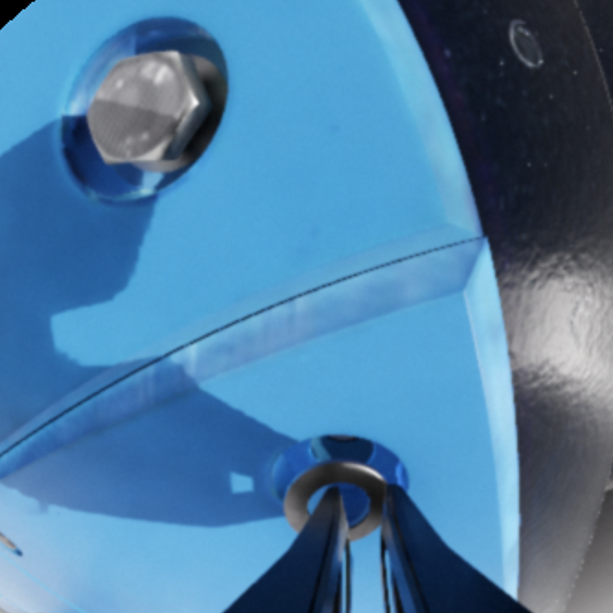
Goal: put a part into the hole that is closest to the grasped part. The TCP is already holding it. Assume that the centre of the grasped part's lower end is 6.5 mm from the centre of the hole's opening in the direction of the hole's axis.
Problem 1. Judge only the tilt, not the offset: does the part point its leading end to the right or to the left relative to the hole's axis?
left

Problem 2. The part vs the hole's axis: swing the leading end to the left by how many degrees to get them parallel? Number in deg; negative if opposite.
-8

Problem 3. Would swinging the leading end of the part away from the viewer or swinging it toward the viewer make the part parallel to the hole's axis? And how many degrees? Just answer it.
toward, 13 deg

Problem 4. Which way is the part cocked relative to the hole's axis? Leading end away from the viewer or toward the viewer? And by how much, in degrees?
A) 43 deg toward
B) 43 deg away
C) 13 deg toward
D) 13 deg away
D

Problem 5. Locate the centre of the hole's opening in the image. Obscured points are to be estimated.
(339, 485)

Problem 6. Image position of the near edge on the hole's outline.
(343, 435)

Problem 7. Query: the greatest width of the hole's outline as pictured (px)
136 px

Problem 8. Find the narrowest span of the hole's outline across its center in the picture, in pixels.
87 px

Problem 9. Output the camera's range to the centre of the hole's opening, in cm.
10.6 cm

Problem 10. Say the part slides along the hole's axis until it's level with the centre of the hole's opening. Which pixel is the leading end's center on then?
(338, 484)

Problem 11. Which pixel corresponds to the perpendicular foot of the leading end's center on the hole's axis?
(339, 503)
